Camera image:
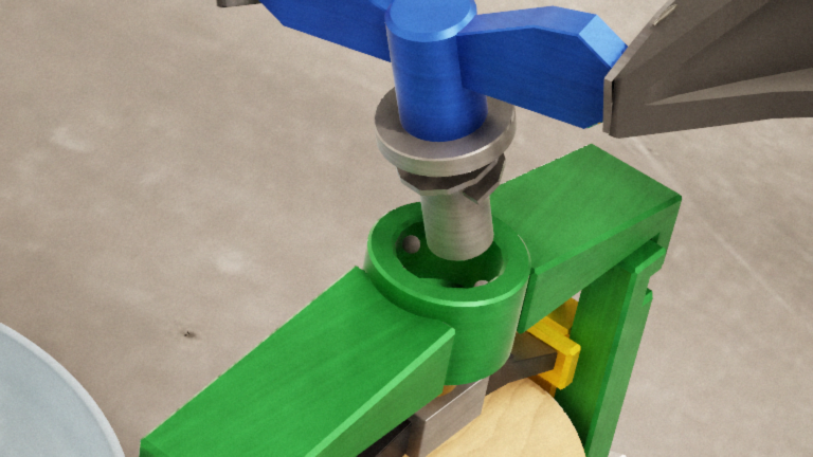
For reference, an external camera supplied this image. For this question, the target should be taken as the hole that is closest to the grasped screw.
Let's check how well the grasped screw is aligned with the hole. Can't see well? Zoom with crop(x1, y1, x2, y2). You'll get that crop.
crop(300, 40, 650, 390)
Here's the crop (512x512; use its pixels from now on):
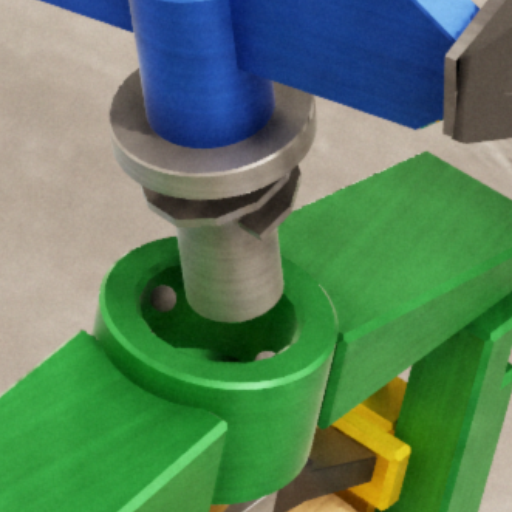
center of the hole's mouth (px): [220, 307]
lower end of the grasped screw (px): [235, 296]
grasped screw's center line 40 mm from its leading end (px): [202, 40]
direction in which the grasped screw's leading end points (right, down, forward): [0.11, 0.73, 0.68]
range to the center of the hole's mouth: 37.4 cm
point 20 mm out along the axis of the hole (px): [246, 177]
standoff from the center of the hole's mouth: 4 mm
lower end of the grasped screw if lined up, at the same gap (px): [225, 281]
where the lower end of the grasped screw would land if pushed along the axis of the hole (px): [230, 323]
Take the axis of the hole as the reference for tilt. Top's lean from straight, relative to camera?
7° toward the camera.
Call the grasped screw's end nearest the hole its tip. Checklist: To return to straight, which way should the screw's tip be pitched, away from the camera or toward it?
The tip should be pitched 7° toward the camera.
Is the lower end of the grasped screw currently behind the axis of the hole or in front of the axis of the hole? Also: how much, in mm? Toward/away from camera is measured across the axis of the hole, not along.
in front, 3 mm
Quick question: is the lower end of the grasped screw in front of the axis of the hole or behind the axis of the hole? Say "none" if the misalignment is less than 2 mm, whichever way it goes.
in front
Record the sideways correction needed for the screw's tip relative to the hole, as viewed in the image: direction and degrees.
Left, 14°
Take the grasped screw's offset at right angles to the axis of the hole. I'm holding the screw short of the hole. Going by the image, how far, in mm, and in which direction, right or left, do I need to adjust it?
2 mm, left
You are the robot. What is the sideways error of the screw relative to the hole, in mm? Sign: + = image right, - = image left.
+2 mm
